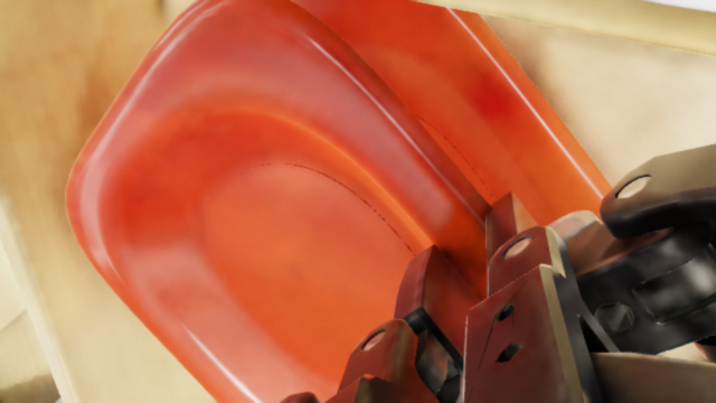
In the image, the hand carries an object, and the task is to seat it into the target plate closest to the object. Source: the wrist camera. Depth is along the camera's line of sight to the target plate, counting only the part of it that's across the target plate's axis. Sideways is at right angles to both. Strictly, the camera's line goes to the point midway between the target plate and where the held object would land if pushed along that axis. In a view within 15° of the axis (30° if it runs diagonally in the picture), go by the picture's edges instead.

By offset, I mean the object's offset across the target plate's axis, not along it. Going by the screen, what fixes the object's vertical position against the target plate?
Bring it lower
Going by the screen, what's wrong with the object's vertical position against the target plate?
It's high
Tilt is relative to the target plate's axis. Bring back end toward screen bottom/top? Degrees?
Toward screen top, 4°
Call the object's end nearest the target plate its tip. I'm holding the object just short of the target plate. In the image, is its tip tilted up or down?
Up
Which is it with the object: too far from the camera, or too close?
Too close to the camera, 10.0 mm.
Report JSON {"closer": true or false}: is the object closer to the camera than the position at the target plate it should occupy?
{"closer": true}
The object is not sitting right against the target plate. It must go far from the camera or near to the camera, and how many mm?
Far from the camera, by 10.0 mm.
